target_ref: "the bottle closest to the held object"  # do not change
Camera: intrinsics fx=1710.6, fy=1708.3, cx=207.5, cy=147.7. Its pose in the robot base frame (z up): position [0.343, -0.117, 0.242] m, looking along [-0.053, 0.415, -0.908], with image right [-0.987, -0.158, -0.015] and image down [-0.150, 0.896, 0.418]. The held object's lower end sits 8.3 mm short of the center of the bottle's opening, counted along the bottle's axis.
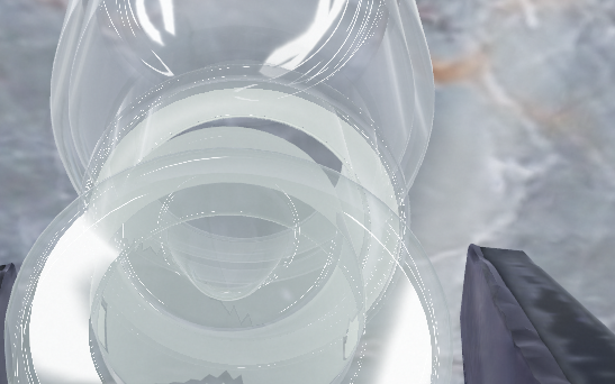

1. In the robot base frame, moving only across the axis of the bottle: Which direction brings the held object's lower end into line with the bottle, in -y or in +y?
+y
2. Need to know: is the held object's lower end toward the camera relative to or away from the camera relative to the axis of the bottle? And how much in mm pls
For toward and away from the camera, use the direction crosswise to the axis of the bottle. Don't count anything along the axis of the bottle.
Toward, 4 mm
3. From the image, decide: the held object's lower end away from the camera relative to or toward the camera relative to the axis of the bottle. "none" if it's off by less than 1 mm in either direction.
Toward
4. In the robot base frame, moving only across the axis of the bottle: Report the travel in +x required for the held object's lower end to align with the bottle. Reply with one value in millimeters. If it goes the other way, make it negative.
-2
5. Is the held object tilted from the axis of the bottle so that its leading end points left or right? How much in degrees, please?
0°
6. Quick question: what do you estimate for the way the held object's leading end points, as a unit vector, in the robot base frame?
[0.01, -0.01, -1.00]
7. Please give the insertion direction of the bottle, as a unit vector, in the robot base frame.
[0.00, 0.00, -1.00]
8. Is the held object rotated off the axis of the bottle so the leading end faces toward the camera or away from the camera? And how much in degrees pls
0°
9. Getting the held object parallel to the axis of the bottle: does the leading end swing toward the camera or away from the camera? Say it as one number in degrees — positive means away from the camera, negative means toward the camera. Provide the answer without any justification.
0
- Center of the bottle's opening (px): [243, 230]
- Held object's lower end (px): [227, 232]
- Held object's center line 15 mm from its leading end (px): [227, 311]
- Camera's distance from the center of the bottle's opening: 17.4 cm
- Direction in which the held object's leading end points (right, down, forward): [0.01, -0.43, 0.91]
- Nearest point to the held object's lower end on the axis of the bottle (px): [244, 270]
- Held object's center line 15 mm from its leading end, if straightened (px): [226, 310]
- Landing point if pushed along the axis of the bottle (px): [227, 193]
